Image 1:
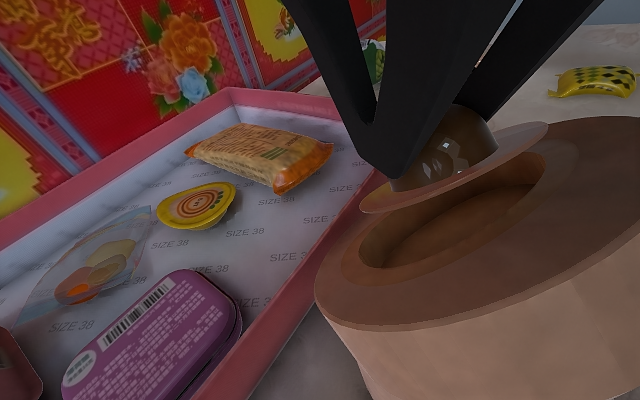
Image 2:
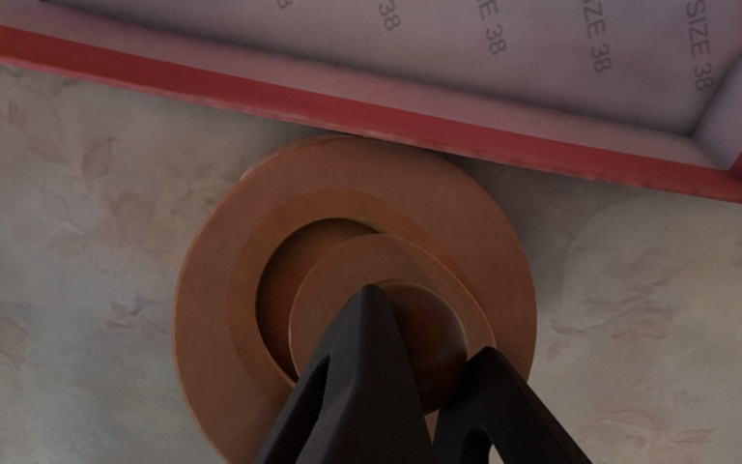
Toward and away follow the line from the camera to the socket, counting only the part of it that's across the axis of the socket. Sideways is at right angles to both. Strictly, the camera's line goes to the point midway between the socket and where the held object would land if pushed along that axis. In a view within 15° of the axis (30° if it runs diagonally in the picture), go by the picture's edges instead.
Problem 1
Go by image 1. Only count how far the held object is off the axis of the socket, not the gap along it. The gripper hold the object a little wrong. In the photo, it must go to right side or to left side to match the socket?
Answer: Left side

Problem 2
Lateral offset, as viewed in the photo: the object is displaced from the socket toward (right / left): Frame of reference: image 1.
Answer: Right

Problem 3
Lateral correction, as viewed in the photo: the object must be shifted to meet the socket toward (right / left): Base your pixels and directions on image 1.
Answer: Left

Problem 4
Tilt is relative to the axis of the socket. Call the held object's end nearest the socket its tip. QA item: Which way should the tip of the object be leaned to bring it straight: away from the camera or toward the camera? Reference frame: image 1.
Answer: The tip should be leaned 3° away from the camera.

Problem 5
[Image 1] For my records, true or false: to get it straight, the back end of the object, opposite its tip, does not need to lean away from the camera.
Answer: True

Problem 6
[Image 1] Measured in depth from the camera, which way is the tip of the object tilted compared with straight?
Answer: Toward the camera

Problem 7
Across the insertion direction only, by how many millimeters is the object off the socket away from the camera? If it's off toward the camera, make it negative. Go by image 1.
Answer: +3.0 mm

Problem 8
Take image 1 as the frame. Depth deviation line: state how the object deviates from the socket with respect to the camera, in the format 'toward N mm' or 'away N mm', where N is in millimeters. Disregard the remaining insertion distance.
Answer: away 3.0 mm

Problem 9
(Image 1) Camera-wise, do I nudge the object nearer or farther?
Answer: nearer

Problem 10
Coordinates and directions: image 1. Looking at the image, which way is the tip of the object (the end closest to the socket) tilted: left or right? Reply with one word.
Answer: left

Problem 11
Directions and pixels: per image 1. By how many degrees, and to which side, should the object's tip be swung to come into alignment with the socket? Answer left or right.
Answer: 6 degrees, right

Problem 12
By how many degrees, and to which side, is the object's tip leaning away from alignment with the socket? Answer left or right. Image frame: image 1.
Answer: 6 degrees, left
